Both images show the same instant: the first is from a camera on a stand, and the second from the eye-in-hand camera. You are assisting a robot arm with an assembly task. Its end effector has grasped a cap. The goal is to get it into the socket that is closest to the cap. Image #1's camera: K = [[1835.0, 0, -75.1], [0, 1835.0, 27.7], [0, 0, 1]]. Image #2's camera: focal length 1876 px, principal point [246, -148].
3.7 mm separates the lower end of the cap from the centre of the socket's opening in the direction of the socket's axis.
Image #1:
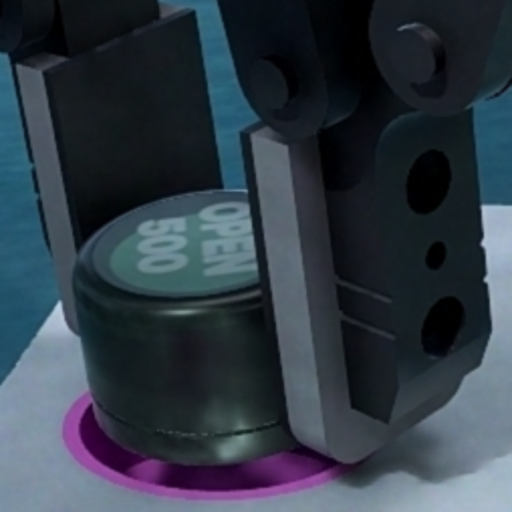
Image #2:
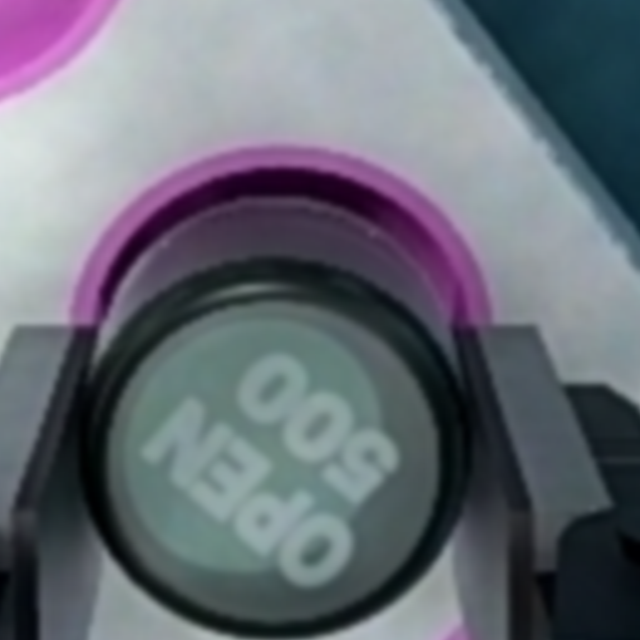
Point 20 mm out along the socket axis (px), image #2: [286, 472]
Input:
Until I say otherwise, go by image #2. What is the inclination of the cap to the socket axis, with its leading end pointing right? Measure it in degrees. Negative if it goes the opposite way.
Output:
+1
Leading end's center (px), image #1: [224, 391]
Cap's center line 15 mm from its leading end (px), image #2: [275, 440]
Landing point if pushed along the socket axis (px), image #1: [226, 422]
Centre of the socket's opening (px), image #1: [222, 421]
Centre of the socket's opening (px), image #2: [280, 345]
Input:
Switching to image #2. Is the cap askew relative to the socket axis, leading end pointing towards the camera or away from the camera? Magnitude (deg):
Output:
Away, 8°
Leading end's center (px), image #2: [276, 368]
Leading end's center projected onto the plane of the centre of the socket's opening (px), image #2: [276, 346]
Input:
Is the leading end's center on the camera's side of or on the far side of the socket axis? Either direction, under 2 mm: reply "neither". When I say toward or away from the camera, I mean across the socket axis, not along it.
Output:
neither
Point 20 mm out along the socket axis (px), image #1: [211, 255]
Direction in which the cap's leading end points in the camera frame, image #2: [0.02, -0.09, 1.00]
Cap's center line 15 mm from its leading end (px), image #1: [204, 274]
